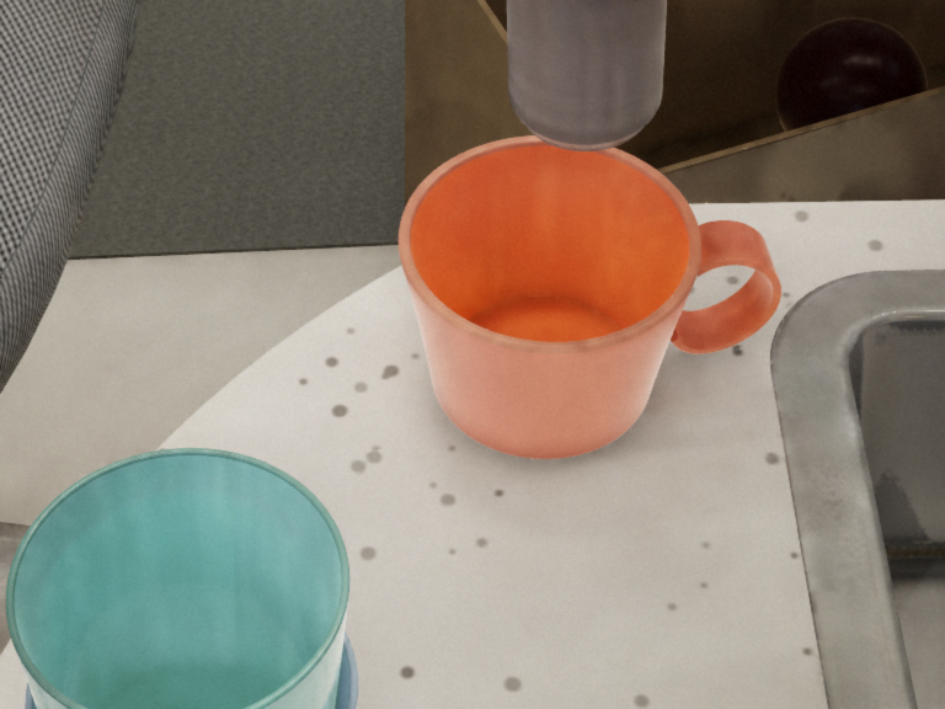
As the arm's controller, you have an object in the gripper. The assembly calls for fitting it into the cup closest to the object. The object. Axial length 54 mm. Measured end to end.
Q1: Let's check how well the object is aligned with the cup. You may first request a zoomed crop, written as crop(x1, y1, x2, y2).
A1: crop(330, 0, 920, 590)
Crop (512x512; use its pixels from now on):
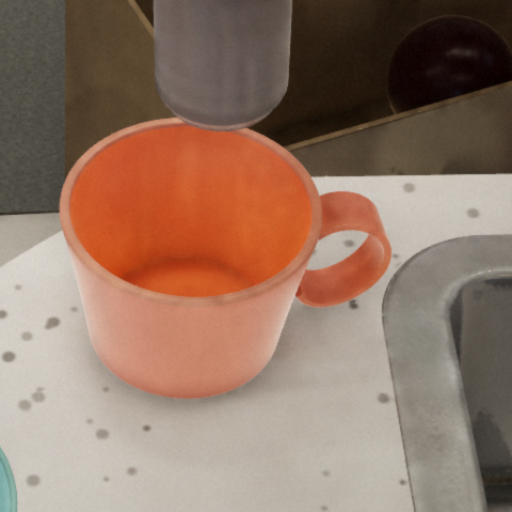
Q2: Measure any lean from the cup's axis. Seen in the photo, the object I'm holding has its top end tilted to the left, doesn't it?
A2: Yes
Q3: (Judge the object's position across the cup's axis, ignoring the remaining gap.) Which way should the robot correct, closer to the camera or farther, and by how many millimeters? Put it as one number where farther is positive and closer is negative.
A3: -2.9 mm
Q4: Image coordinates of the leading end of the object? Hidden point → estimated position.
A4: (221, 92)
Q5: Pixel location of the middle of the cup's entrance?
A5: (190, 205)
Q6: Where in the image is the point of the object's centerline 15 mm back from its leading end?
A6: (222, 38)
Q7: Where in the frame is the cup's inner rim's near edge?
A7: (184, 295)
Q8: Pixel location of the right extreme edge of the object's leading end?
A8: (280, 94)
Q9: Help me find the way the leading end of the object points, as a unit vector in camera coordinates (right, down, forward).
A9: [0.03, 0.66, 0.75]
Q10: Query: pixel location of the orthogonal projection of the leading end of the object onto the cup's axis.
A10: (197, 100)
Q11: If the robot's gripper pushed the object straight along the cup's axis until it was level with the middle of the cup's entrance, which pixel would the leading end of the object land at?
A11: (213, 197)
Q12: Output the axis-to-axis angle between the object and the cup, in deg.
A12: 3°
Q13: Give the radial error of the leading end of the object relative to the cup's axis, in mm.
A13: 5.7 mm
